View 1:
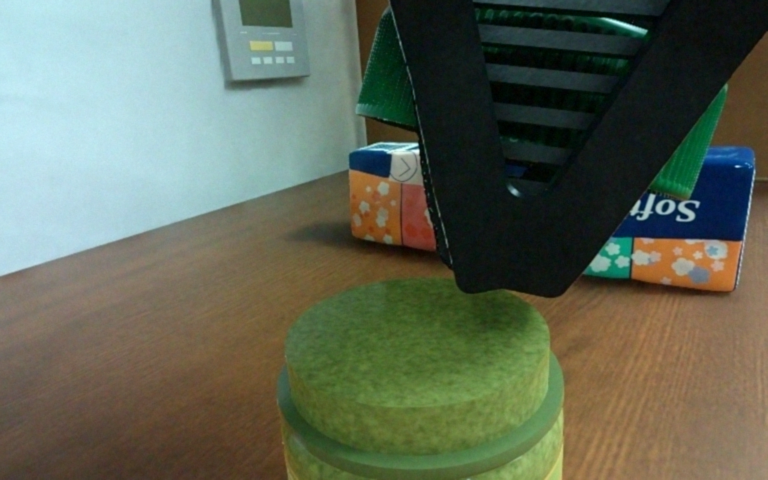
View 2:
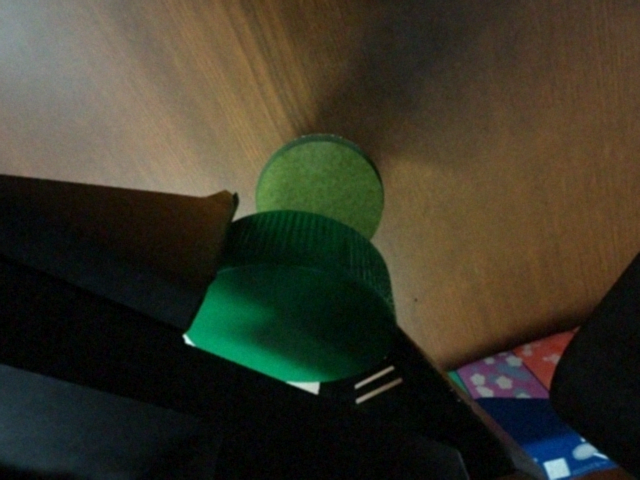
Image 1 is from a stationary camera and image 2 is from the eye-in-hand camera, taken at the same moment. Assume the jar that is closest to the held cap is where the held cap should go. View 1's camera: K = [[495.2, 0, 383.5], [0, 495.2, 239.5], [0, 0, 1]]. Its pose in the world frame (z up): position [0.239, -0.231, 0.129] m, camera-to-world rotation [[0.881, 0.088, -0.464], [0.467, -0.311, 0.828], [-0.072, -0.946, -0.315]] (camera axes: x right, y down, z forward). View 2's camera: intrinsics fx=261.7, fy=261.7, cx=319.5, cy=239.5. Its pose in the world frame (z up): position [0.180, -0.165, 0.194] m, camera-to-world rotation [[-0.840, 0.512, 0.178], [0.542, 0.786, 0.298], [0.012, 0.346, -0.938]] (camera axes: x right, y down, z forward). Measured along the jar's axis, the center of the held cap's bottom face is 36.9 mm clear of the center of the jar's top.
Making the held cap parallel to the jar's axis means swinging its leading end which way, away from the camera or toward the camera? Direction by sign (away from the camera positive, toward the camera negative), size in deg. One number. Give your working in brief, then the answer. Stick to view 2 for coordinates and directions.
If it were straight, the held cap would be seen about 31° from end-on
It's seen about 50° from end-on
Its rear end leans 50 - 31 = 19° away from the camera, so its leading end points toward the camera
Final answer: 19
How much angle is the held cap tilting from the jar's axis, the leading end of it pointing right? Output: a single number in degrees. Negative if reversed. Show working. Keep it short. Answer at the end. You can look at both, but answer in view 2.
Leading end at x=295, y=286
20 mm back along its center line: x=287, y=337
If it were straight, that would be at x=290, y=322
The difference has a component of 2.6 px left
At about 3.4 px/mm, that's 2.6 / 3.4 = 0.8 mm
Its rear end leans asin(0.8 / 20) = 2° that way, so its leading end points right
Final answer: 2
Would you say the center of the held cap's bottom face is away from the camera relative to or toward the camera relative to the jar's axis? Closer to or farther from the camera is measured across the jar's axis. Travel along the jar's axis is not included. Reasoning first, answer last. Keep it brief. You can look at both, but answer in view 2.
View 2: leading end at x=295, y=286, jar at x=320, y=208
View 1: leading end at x=510, y=155, jar at x=414, y=325
Let g be the gap along the axis, d the offset away from view 2's camera, and s the offset to the right in view 2
s ≈ -8.1 mm
In view 2 it looks 27.1 mm out along the axis: 0.23 g + 0.96 d + 0.14 s = 27.1
In view 1 it looks 33.4 mm out along the axis: 0.88 g + 0.21 d + 0.42 s = 33.4
Solving: g = 36.9 mm, d = 20.6 mm
Final answer: Away
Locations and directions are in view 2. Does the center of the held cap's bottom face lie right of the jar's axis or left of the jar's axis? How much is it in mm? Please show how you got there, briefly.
Leading end at x=295, y=286, jar at x=320, y=208
Gap along the axis ≈ 36.9 mm
Pushed straight on, it lands at x=301, y=248
Its miss has a component of 16.9 px left
Scale that way ≈ 2.09 px/mm
Offset = 16.9 / 2.09 = 8.1 mm
Final answer: Left, 8.1 mm
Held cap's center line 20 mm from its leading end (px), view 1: x=541, y=56
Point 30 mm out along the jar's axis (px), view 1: x=406, y=197
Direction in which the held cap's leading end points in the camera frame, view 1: [-0.25, 0.95, 0.20]
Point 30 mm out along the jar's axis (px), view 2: x=322, y=228
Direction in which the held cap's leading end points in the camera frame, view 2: [0.05, -0.64, 0.77]
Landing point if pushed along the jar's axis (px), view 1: x=509, y=316
